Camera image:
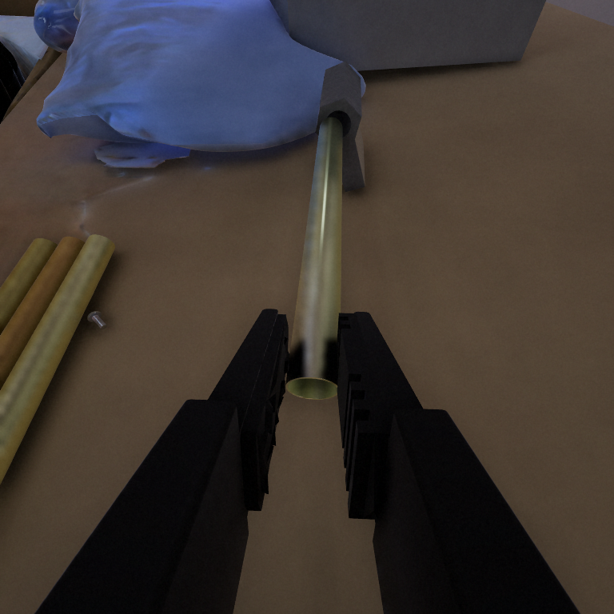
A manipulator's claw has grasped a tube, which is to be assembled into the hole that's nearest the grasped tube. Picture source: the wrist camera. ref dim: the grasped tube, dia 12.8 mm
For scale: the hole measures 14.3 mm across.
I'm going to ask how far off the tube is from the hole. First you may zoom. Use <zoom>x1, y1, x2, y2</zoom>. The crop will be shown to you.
<zoom>280, 90, 380, 190</zoom>
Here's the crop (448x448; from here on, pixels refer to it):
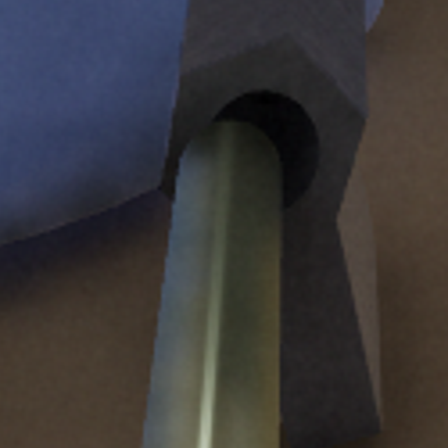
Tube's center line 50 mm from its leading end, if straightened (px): (208, 417)
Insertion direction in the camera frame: [0.09, -0.82, 0.56]
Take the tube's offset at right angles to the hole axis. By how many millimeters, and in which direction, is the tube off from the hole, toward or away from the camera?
1.7 mm away from the camera
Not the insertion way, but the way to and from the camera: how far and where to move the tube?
1.7 mm closer to the camera
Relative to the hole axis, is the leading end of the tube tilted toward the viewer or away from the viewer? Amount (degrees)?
Away, 4.4°
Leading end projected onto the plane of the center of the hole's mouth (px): (230, 169)
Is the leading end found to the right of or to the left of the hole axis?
Left
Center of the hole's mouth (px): (260, 155)
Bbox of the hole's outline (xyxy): [202, 90, 319, 216]
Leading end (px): (229, 178)
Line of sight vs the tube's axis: 20.4°
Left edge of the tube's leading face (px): (177, 176)
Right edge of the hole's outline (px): (319, 158)
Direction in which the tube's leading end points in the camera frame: [0.08, -0.78, 0.62]
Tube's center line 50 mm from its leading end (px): (214, 382)
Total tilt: 4.4°
